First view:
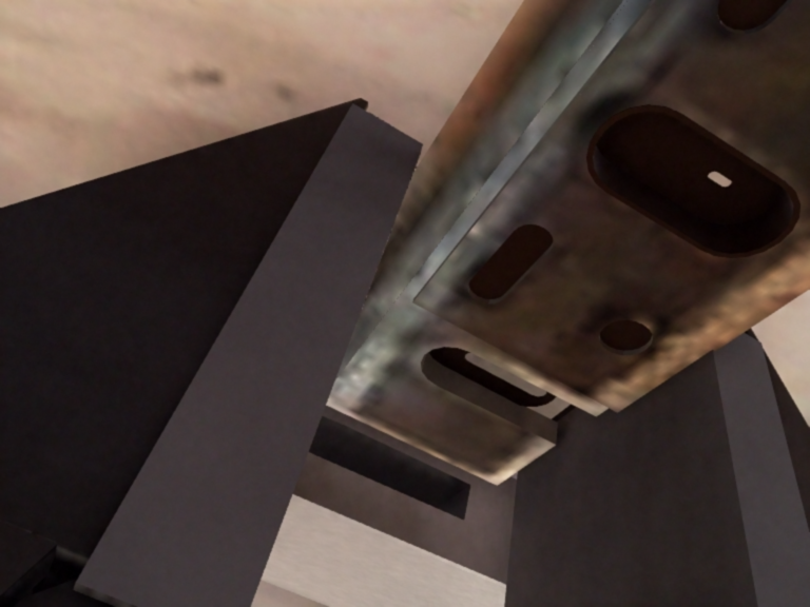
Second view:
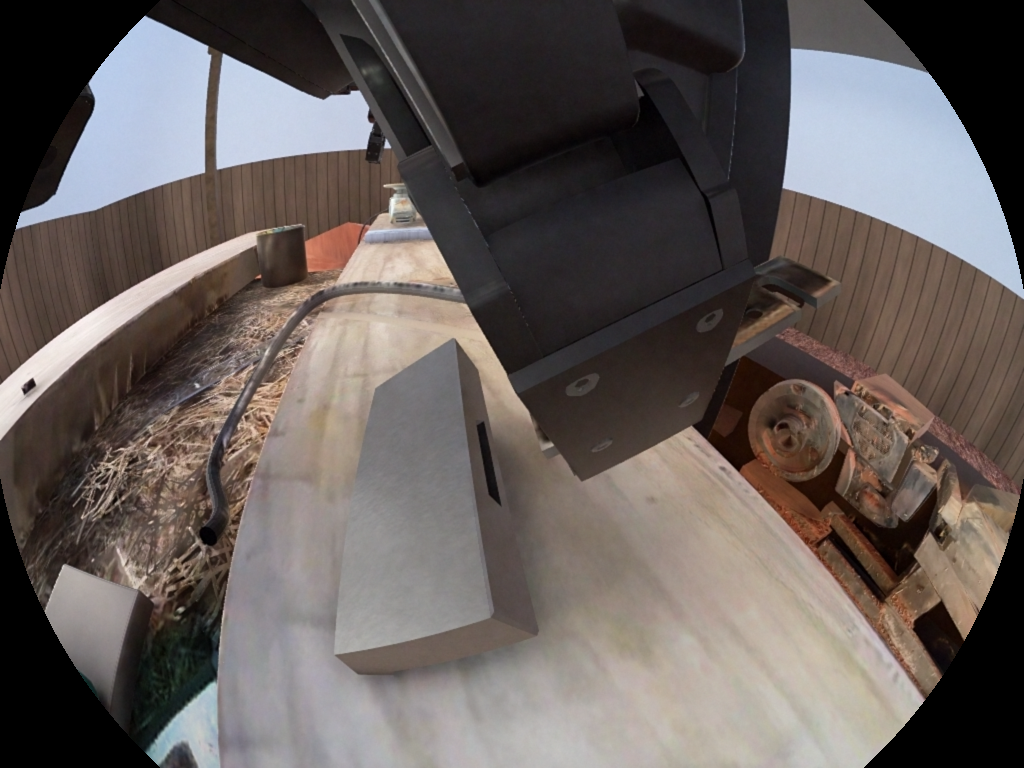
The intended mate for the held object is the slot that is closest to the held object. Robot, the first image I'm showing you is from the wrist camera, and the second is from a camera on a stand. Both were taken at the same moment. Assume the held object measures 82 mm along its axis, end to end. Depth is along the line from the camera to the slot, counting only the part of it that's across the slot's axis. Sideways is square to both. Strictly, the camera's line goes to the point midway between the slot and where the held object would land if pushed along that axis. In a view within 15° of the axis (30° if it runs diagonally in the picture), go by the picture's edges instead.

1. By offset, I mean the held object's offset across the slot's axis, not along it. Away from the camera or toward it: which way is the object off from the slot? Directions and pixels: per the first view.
toward

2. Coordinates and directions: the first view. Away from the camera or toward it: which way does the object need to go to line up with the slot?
away

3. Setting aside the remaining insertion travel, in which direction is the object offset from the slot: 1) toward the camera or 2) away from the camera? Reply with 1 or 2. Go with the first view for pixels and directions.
1

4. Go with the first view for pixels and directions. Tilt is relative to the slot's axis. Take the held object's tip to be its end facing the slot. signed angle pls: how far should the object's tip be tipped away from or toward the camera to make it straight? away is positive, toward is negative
+3°

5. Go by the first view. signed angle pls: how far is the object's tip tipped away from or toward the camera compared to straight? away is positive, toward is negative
-3°
